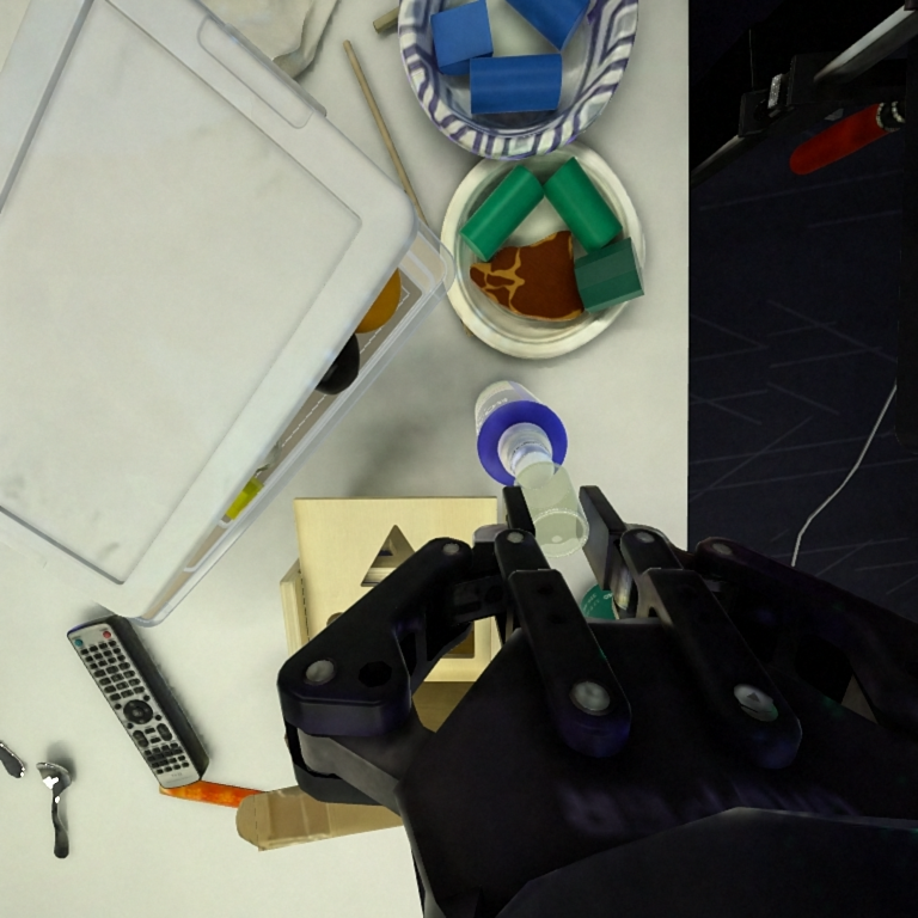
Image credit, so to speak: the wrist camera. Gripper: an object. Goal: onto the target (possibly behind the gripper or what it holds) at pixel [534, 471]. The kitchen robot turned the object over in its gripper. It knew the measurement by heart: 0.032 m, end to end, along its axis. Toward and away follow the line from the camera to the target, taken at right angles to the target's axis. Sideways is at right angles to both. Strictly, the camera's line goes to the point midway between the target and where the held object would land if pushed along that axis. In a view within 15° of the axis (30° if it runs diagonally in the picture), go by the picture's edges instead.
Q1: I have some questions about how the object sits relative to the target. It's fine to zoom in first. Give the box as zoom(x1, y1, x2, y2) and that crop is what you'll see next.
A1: zoom(490, 440, 610, 560)
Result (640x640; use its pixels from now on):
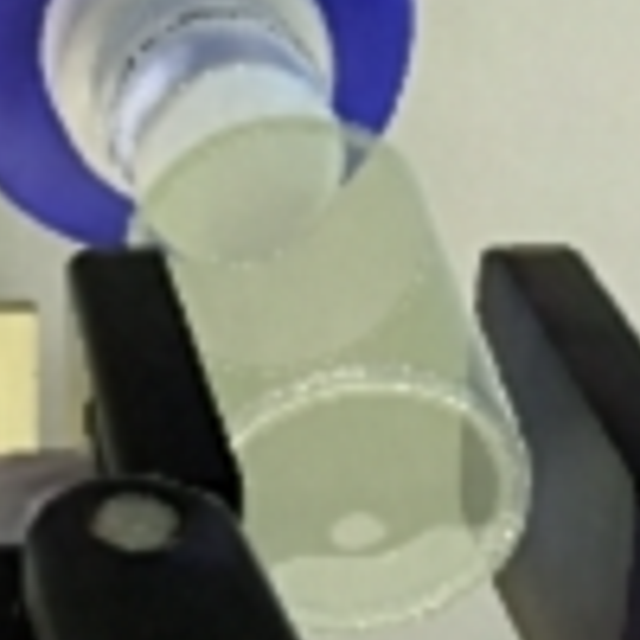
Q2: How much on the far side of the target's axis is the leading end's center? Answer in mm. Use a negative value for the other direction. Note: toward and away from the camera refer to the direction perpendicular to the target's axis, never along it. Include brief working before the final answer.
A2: Leading end at (280, 248), target at (239, 166)
Gap along the axis ≈ 15.4 mm
Pushed straight on, it lands at (250, 189)
Its miss has a component of 25.0 px farther from the camera
Scale that way ≈ 11.35 px/mm
Offset = 25.0 / 11.35 = 2.2 mm
Answer: 2.2
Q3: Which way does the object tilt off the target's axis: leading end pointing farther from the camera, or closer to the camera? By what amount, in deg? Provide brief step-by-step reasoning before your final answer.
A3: If it were straight, the object would be seen about 21° from end-on
It's seen about 34° from end-on
Its back end leans 34 - 21 = 13° farther from the camera, so its leading end points closer to the camera
Answer: Closer, 13 degrees
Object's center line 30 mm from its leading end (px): (354, 491)
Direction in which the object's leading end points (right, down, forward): [0.00, -0.48, 0.88]
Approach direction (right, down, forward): [0.02, -0.26, 0.96]
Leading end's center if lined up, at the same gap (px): (269, 224)
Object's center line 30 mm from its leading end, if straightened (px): (356, 397)
